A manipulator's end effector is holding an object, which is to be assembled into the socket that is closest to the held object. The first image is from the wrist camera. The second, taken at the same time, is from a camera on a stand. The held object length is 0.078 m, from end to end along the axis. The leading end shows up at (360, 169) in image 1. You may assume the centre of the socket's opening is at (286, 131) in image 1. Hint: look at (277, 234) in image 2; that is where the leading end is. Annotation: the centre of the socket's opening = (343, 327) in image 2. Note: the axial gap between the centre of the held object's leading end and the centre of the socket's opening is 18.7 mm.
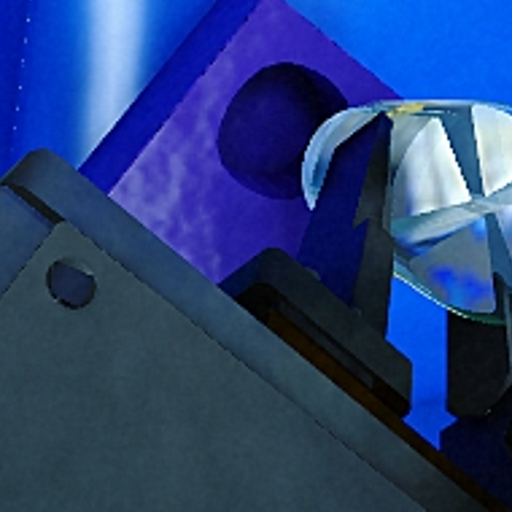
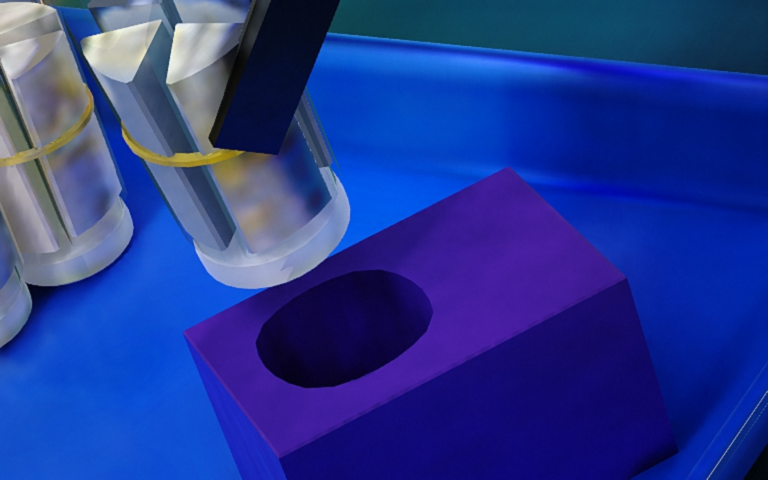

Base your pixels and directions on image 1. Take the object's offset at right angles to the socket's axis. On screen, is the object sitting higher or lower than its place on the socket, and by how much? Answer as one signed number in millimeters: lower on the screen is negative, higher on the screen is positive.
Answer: -9 mm
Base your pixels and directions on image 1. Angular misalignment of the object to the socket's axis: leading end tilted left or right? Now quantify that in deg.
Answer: right, 1°
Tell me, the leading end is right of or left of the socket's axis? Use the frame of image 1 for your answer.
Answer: right
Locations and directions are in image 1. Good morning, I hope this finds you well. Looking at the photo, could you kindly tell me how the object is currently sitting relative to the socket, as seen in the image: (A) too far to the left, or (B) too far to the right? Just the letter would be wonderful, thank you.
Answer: B
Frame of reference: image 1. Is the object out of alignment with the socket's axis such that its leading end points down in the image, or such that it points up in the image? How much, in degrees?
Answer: down, 8°
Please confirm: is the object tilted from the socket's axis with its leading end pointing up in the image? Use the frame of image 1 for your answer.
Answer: no
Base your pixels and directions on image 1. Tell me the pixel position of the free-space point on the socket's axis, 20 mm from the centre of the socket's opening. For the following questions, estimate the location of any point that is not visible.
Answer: (308, 145)
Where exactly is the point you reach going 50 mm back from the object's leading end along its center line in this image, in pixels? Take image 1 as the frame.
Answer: (440, 193)
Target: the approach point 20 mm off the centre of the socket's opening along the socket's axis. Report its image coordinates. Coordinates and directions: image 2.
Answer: (318, 259)
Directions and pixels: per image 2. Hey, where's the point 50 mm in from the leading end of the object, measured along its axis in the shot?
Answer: (199, 75)
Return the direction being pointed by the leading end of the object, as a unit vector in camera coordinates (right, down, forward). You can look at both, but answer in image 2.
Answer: [0.32, 0.69, 0.65]
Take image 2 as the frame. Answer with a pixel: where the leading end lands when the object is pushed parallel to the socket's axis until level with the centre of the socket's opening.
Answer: (300, 297)
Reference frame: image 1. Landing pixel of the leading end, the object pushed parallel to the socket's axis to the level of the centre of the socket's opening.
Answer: (336, 155)
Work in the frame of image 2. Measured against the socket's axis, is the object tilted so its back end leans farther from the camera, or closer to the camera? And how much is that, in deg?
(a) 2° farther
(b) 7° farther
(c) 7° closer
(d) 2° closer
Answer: c
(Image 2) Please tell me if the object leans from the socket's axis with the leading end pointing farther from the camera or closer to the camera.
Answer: farther
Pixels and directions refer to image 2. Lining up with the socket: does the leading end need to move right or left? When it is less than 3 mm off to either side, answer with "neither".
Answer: right
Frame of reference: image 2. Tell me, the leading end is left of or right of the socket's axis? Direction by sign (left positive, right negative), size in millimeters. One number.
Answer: 7
